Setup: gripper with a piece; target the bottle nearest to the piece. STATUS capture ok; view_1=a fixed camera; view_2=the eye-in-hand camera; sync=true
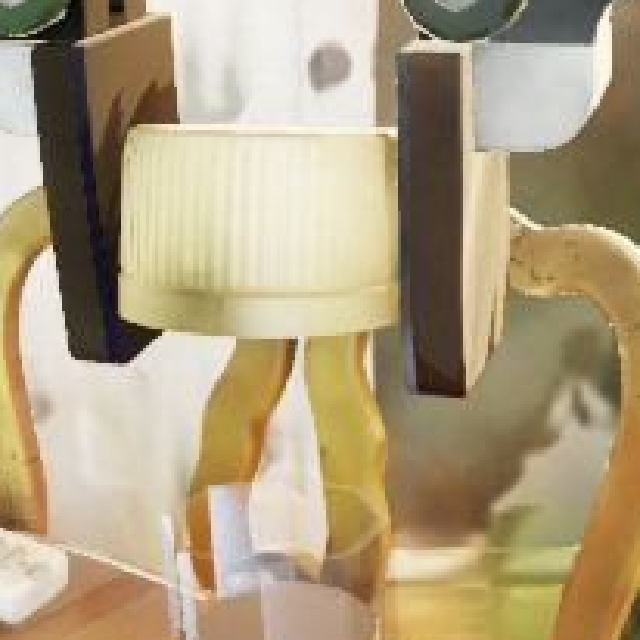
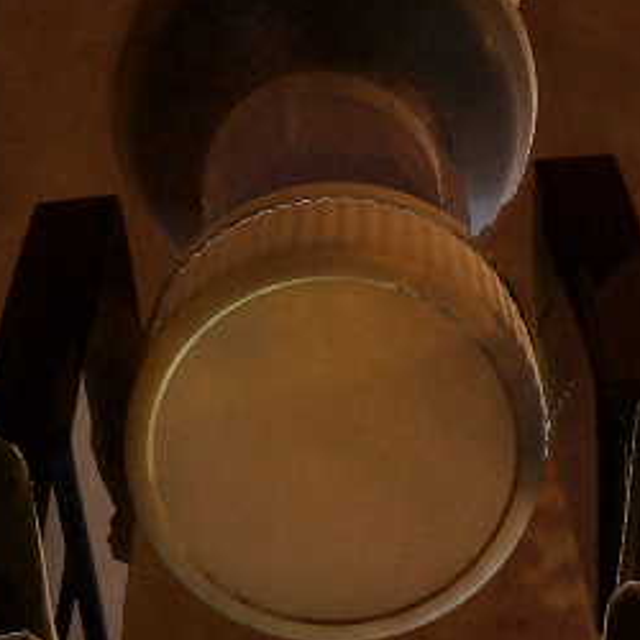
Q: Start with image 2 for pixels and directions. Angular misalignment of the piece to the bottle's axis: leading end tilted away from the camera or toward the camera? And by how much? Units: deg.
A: 4° away
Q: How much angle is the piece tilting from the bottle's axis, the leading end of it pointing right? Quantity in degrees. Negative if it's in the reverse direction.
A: 0
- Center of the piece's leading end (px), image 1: (266, 308)
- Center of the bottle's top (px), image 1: (275, 518)
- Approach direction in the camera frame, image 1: [-0.04, 0.97, 0.22]
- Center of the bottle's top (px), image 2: (334, 266)
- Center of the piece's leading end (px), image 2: (336, 372)
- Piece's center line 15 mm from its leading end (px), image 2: (337, 438)
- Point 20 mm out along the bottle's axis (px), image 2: (336, 347)
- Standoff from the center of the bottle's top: 25.4 mm
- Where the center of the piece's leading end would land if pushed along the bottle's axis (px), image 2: (333, 267)
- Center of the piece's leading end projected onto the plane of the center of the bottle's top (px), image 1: (274, 518)
